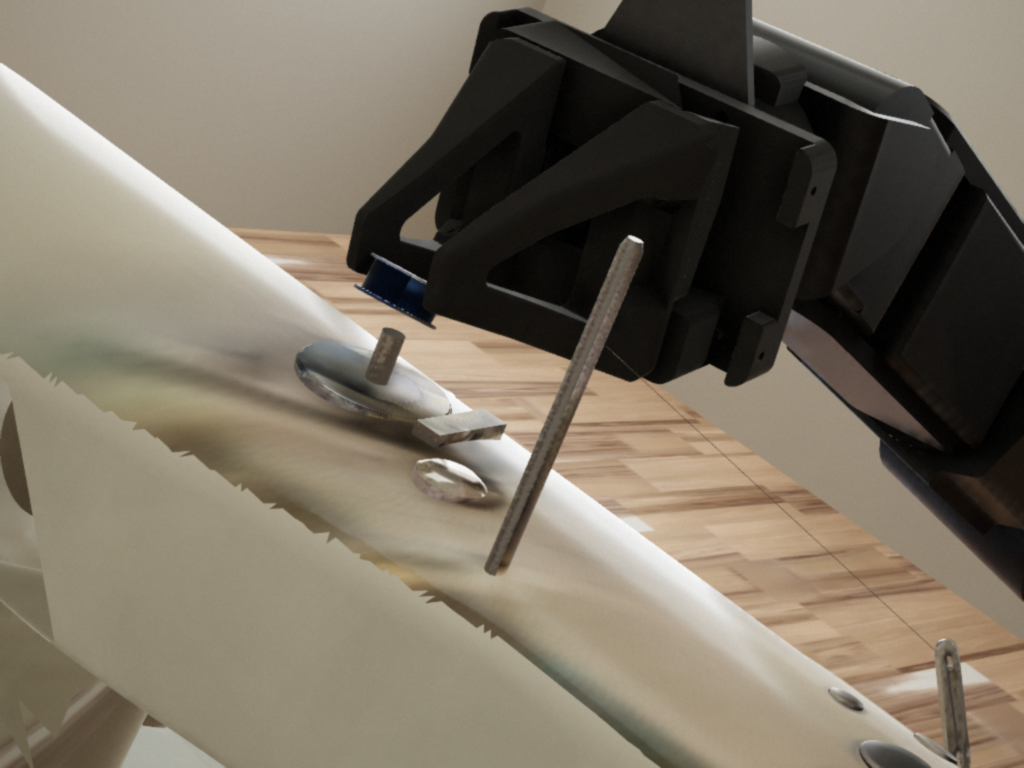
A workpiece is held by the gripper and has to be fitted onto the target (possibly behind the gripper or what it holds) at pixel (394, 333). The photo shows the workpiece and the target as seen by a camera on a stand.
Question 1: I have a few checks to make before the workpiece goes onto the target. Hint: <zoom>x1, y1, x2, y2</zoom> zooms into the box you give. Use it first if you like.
<zoom>330, 240, 490, 400</zoom>
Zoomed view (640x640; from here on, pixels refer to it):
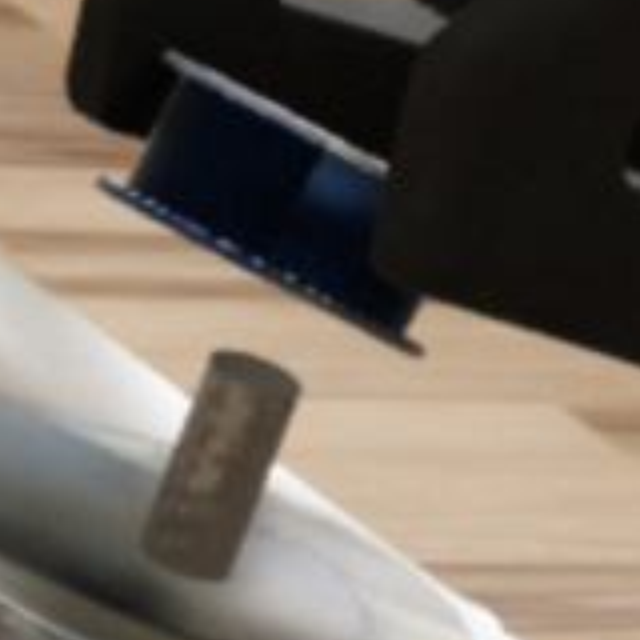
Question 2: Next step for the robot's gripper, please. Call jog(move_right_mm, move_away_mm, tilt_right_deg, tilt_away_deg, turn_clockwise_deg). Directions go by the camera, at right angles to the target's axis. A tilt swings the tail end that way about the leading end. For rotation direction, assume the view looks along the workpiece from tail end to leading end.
jog(2.0, -1.7, -7, -17, 0)
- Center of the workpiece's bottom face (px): (257, 273)
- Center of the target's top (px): (256, 373)
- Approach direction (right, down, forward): [-0.36, 0.87, 0.33]
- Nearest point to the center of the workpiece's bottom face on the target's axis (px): (287, 294)
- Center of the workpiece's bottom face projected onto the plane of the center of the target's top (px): (227, 351)
